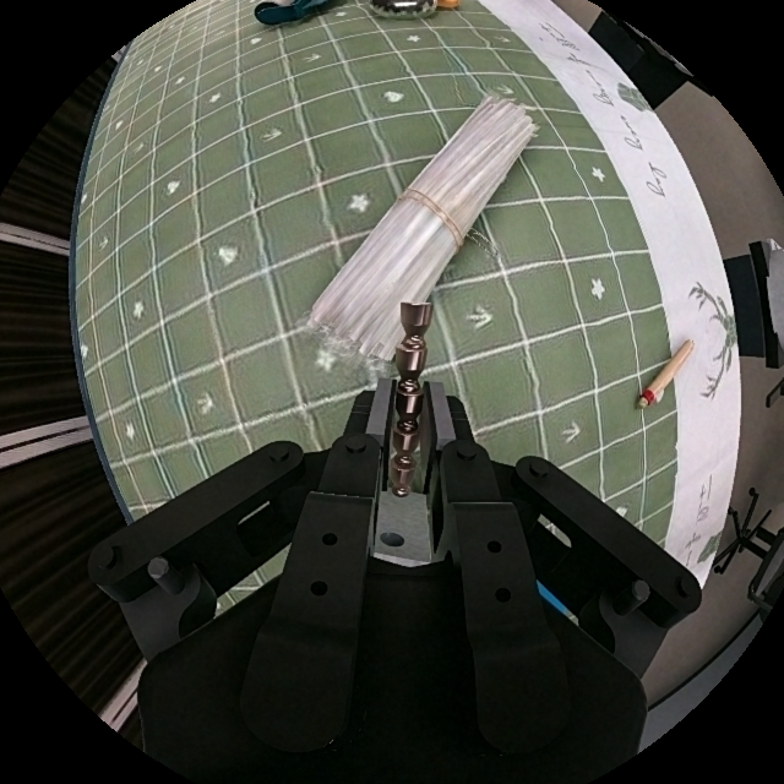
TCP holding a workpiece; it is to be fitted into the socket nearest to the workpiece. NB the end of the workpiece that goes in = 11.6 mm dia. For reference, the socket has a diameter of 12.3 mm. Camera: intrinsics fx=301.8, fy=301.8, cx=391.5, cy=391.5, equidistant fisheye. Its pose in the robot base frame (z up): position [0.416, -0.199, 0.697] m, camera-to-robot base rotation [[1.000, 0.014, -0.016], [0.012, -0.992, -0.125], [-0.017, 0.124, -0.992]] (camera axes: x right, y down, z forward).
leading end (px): x=400, y=492
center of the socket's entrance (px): x=392, y=539
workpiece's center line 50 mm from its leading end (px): x=410, y=383
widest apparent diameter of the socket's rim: 25 px
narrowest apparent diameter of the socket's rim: 14 px
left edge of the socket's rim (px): x=380, y=536
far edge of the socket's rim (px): x=393, y=532
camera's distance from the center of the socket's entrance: 15.3 cm
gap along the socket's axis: 2.86 cm
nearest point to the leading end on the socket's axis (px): x=405, y=489
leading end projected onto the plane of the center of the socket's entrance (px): x=387, y=542
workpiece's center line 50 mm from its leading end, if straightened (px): x=427, y=380
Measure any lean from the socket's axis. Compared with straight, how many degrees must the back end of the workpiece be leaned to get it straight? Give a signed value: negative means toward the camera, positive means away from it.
+13.2°
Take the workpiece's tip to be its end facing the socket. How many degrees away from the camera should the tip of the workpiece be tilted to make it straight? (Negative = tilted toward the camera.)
-13.2°
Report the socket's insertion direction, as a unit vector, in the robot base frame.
[-0.20, -0.98, 0.00]
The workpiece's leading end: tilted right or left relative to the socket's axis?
right
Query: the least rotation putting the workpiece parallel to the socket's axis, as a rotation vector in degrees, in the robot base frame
[-12, 2, -8]
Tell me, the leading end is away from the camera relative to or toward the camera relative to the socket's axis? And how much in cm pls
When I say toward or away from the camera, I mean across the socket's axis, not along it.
toward, 0.41 cm
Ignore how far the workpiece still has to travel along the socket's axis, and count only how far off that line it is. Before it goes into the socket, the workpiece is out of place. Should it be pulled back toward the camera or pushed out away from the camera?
Pushed out
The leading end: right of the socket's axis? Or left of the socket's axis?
left
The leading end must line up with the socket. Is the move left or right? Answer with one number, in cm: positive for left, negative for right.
-0.17
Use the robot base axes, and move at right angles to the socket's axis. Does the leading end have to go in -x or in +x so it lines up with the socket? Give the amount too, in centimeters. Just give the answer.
+x, 0.22 cm
